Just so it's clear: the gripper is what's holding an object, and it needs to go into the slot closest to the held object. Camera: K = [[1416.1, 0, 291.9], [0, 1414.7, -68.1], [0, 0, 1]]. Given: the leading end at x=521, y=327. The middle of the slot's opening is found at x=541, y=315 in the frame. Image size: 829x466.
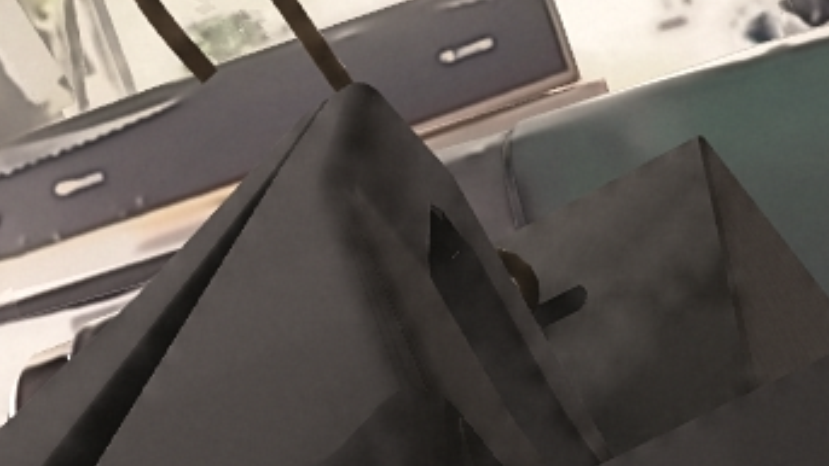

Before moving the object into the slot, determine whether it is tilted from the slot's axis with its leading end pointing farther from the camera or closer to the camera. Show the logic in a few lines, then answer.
If it were straight, the object would be seen about 57° from end-on
It's seen about 67° from end-on
Its rear end leans 67 - 57 = 10° farther from the camera, so its leading end points closer to the camera
So: Closer
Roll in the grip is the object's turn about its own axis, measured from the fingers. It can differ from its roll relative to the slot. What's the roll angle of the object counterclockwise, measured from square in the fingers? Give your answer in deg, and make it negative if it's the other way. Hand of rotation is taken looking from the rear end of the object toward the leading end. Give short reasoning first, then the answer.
Across its leading end, its midline runs from x=494, y=347 to x=549, y=308
Square in the fingers, that would run from x=493, y=343 to x=550, y=311
So it's rolled about 13° counterclockwise
So: 13
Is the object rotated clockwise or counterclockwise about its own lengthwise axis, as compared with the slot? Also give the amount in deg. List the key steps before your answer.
Across its leading end, its midline runs from x=494, y=347 to x=549, y=308
Matched to the slot, that would run from x=494, y=342 to x=550, y=312
So it's rolled about 17° counterclockwise
So: Counterclockwise, 17°
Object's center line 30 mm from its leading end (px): x=324, y=72
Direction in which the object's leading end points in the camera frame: [0.61, 0.79, 0.08]
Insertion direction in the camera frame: [0.62, 0.74, 0.27]
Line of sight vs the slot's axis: 57°
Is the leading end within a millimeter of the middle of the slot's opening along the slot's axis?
Yes
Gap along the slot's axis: 0.4 mm
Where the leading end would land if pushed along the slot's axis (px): x=524, y=330
